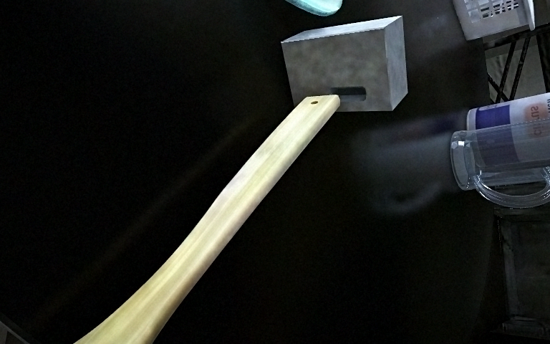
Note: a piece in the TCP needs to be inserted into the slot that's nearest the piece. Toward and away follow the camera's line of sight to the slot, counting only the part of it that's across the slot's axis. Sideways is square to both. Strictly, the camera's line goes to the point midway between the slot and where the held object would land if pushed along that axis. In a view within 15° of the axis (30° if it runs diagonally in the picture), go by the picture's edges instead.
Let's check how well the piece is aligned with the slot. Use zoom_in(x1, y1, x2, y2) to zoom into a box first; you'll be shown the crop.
zoom_in(220, 40, 390, 210)
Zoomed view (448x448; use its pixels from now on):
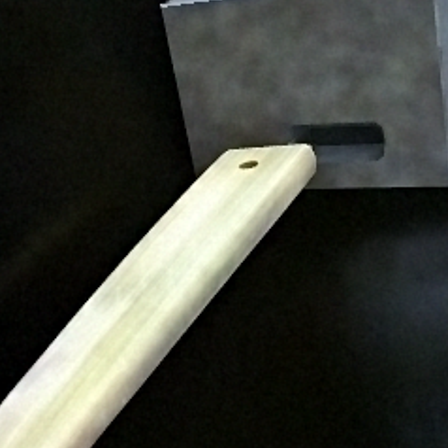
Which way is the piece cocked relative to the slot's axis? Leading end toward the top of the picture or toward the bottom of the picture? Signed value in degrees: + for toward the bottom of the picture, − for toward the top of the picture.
-7
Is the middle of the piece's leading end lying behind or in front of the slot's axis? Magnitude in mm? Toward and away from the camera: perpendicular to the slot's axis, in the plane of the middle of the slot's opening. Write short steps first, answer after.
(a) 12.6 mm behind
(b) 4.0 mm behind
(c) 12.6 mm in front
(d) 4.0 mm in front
Leading end at [271, 159], slot at [334, 143]
Gap along the axis ≈ 8.8 mm
Pushed straight in, it lands at [285, 148]
Its miss has a component of 41.8 px away from the viewer
Scale that way ≈ 3.32 px/mm
Offset = 41.8 / 3.32 = 12.6 mm
=> a
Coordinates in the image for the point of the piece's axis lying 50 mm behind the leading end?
[190, 256]
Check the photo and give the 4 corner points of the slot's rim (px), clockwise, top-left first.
[283, 126], [382, 120], [387, 161], [289, 164]
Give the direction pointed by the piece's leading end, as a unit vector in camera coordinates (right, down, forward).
[0.46, -0.57, 0.68]
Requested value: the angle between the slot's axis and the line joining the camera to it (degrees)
30 degrees
